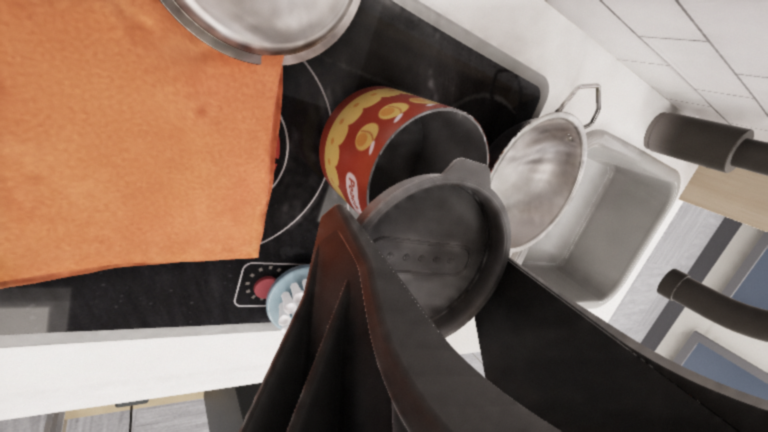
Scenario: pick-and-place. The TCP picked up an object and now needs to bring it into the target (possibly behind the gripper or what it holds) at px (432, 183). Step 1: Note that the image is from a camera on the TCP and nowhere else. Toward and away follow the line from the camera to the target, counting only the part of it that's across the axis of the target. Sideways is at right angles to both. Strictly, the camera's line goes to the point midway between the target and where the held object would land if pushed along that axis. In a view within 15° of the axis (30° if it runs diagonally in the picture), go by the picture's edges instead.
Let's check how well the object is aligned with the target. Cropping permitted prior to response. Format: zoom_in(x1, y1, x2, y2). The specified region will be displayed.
zoom_in(80, 12, 500, 432)
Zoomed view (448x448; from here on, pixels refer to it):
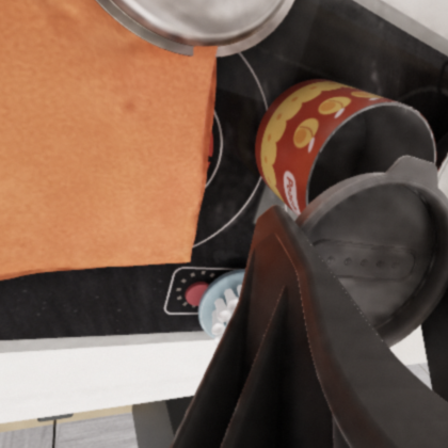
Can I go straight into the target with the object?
Not yet. Swing the object's back end 7 deg away from the viewer, pivoting on its leading end. Move the object 25.9 mm toward the top of the picture and 13.3 mm away from the viewer. Then push it straight in.
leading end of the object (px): (362, 260)
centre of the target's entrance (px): (375, 182)
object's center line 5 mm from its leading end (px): (369, 267)
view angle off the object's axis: 42 deg
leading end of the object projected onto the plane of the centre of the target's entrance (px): (317, 219)
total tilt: 7 deg
